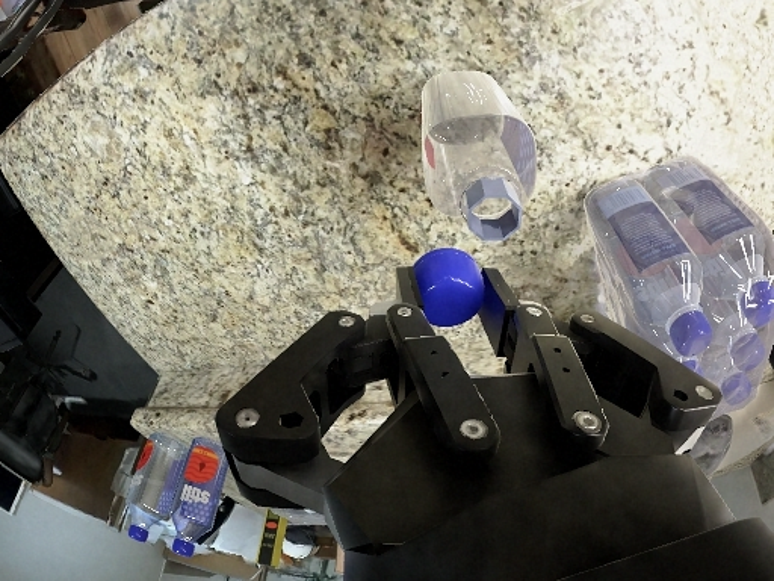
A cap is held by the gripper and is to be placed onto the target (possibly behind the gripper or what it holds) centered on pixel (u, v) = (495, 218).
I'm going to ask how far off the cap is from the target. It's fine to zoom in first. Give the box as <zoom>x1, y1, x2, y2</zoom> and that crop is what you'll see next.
<zoom>360, 100, 640, 380</zoom>
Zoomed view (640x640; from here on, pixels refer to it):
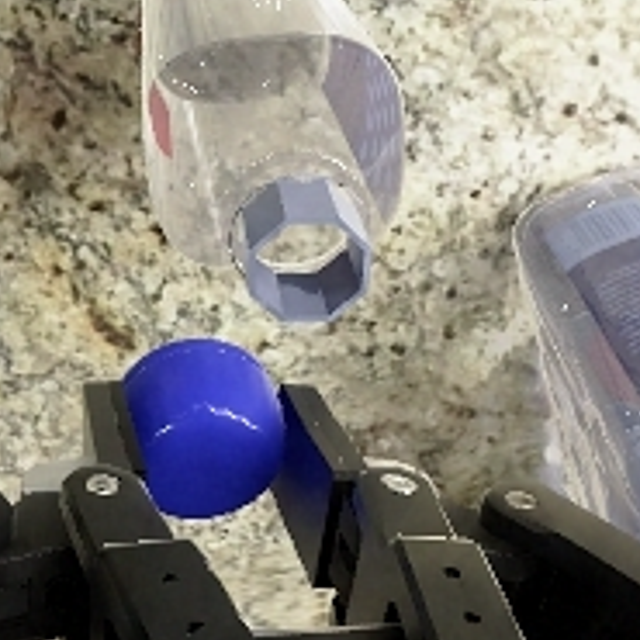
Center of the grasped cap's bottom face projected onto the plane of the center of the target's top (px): (188, 343)
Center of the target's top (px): (309, 272)
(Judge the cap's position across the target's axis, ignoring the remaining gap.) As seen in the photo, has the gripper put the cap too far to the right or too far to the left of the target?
It has put it too far to the left.
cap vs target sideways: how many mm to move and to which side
26.7 mm, right
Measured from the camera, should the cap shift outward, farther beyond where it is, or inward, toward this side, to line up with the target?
Inward
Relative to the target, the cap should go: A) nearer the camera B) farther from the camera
A
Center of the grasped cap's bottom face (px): (191, 398)
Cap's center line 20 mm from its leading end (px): (207, 471)
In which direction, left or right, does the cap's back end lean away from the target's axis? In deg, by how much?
Right, 6°
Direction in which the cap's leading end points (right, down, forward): [-0.04, -0.67, 0.74]
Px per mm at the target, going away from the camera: 4.2
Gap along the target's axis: 17.9 mm
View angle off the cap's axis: 41°
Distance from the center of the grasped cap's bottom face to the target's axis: 29.9 mm
